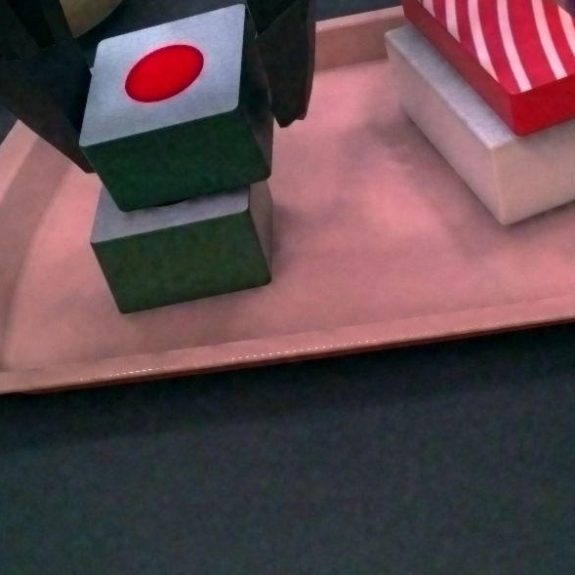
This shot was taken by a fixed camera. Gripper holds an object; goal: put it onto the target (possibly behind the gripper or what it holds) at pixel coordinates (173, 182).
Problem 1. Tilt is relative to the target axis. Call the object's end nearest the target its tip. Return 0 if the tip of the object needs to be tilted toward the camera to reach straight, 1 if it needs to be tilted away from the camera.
0
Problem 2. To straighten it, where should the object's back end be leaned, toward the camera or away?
It should be leaned away from the camera.
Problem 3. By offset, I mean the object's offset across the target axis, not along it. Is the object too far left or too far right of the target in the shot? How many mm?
Right, 9.0 mm
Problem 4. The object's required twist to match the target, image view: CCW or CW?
CCW
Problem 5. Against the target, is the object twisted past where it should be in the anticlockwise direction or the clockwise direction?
clockwise
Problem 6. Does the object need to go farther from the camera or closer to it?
Closer to the camera, by 4.7 mm.
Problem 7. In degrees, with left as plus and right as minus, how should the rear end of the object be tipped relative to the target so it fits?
-7°
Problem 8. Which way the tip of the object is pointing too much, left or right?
It points too much to the right.
